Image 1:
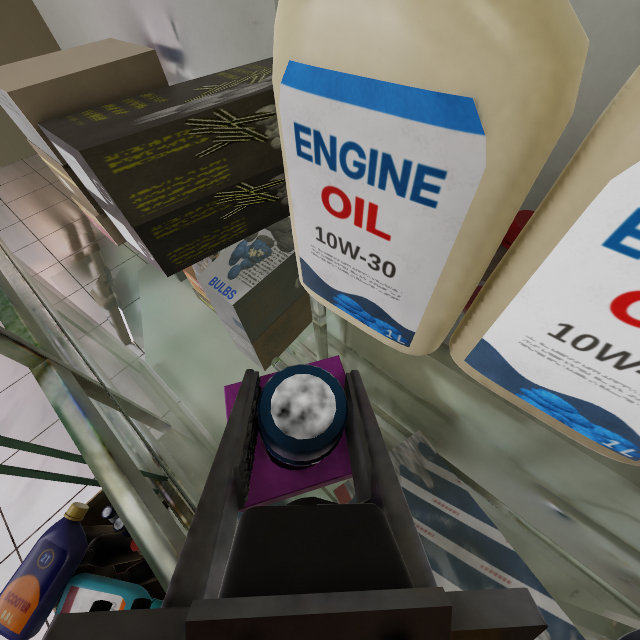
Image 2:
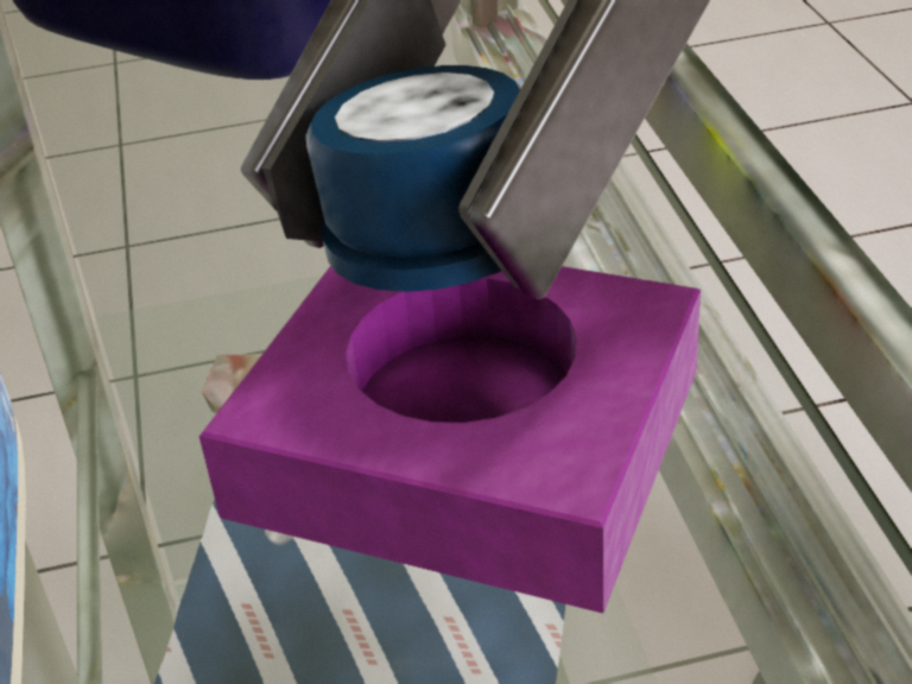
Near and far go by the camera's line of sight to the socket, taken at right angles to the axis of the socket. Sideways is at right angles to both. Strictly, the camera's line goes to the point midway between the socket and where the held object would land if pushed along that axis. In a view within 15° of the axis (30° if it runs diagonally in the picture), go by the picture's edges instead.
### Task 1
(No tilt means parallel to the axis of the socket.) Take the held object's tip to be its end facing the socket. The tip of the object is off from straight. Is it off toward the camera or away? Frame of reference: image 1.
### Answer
away
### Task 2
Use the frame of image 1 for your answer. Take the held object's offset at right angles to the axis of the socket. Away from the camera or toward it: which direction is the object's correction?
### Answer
Away from the camera.
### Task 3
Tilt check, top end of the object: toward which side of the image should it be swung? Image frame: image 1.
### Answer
Left
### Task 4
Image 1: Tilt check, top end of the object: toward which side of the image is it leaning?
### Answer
Right
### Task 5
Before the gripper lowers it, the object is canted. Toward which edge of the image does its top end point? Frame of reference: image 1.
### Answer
Right
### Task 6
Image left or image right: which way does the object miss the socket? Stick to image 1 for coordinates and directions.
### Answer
Image right
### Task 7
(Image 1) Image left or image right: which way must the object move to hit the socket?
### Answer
Image left
